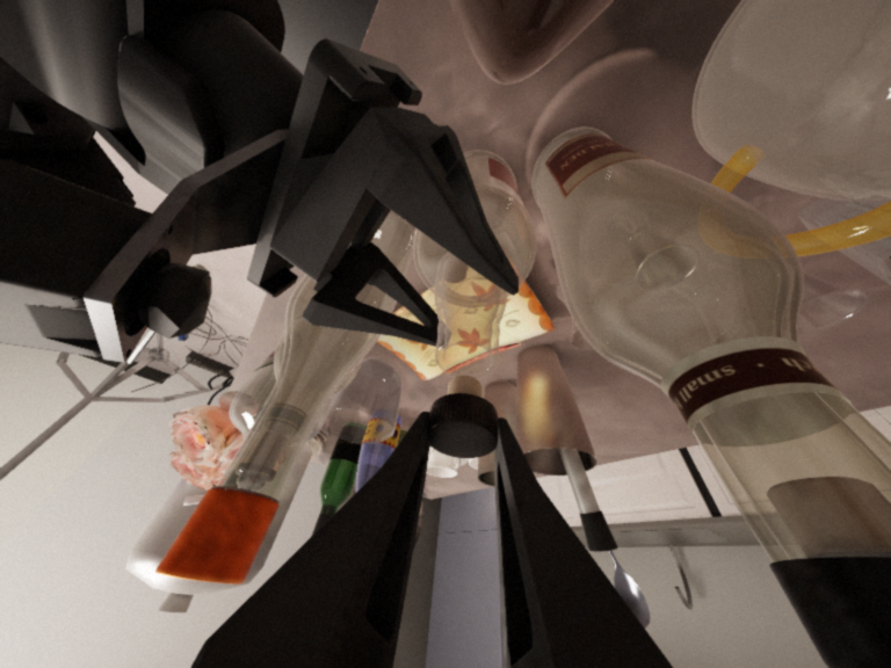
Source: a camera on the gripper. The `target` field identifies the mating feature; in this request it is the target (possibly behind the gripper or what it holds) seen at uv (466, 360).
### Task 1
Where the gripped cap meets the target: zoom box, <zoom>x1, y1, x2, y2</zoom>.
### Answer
<zoom>380, 330, 560, 510</zoom>
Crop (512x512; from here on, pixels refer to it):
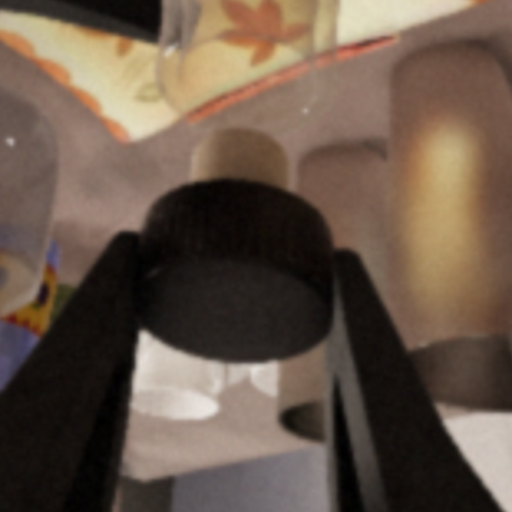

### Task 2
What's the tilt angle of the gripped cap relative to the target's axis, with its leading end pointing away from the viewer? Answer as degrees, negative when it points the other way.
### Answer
6

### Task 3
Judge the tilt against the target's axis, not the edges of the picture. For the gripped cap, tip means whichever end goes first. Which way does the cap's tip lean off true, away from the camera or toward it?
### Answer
Away

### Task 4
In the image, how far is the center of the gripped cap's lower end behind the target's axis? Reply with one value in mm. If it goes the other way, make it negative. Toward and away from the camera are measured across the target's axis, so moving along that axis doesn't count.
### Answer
6.9

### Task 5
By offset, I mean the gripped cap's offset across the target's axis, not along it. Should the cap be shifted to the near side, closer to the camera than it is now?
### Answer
Yes

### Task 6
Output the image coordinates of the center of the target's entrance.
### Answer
(245, 85)

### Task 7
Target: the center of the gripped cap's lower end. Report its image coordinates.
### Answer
(240, 156)

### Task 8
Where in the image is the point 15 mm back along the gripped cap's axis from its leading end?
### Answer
(235, 237)

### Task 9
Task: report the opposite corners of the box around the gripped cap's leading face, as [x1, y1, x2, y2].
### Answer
[193, 124, 288, 186]

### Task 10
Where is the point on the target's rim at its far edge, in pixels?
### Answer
(243, 127)

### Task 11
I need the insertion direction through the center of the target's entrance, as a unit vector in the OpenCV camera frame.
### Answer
[0.10, -0.71, 0.70]

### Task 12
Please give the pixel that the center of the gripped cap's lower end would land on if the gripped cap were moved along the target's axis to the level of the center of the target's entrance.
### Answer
(243, 111)
